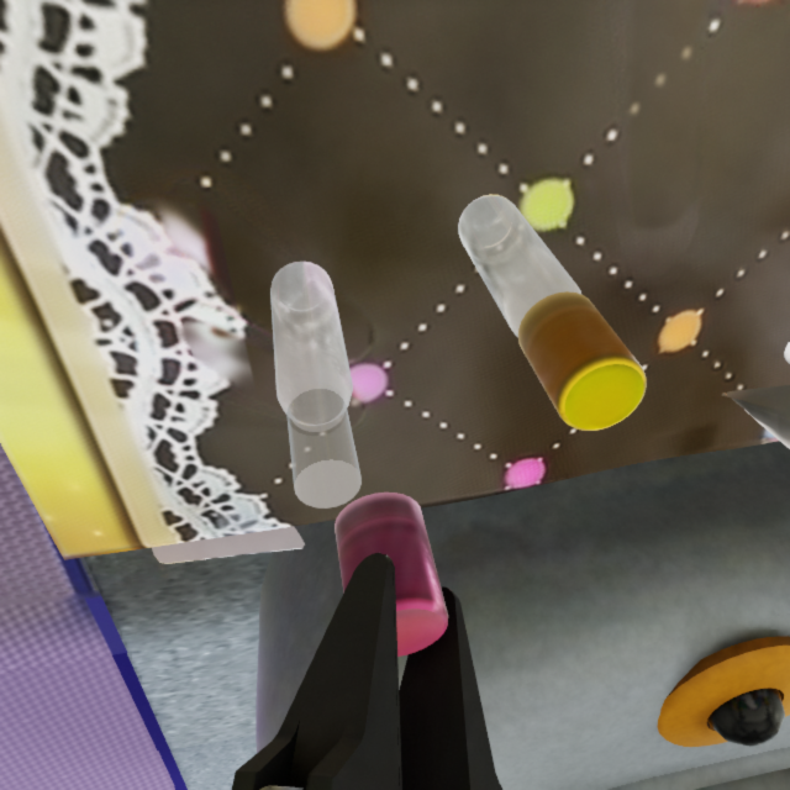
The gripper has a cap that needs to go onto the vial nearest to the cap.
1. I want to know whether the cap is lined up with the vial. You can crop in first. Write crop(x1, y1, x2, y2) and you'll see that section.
crop(230, 380, 510, 660)
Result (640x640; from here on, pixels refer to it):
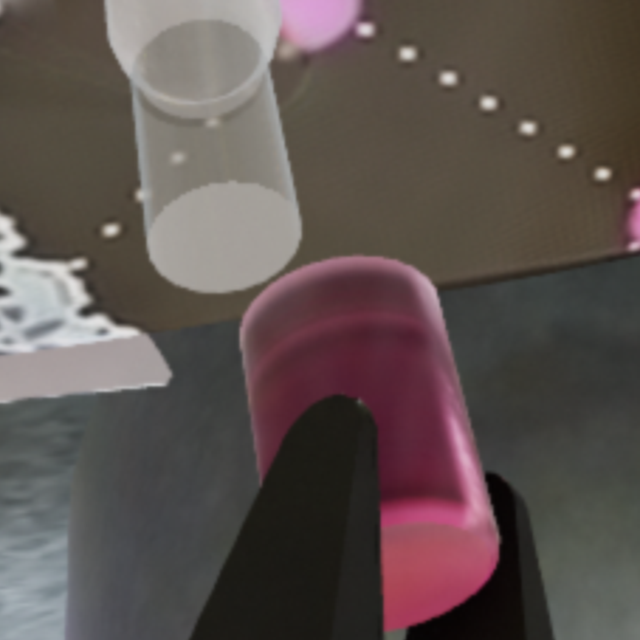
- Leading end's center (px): [340, 322]
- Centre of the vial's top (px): [224, 238]
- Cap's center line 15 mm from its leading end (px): [371, 478]
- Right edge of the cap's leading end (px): [439, 303]
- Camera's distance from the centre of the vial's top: 13.0 cm
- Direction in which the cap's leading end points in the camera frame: [-0.18, -0.66, 0.73]
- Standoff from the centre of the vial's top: 3.2 mm
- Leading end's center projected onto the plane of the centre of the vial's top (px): [334, 294]
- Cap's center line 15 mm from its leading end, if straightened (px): [372, 469]
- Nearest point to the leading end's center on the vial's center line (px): [229, 267]

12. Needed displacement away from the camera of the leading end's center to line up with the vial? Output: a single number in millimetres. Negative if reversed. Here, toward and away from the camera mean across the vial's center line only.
-9.1

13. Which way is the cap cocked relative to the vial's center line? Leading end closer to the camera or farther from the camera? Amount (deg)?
4° closer

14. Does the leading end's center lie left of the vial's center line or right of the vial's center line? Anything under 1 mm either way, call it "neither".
Right

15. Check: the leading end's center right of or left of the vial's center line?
Right
